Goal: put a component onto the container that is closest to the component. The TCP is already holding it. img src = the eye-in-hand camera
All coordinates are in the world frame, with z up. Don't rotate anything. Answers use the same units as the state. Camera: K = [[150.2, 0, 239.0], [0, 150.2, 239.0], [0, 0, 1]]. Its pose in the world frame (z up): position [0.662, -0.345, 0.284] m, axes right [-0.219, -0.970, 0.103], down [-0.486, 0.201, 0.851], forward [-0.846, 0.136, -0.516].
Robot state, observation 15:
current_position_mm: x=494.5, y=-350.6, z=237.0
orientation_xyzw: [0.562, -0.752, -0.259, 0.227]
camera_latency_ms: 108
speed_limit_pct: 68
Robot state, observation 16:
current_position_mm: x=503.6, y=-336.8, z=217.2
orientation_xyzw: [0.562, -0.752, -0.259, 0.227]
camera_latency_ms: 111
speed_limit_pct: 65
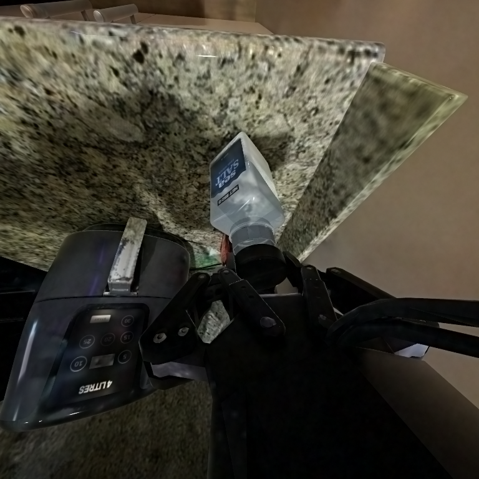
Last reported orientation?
[0.562, -0.752, -0.259, 0.227]
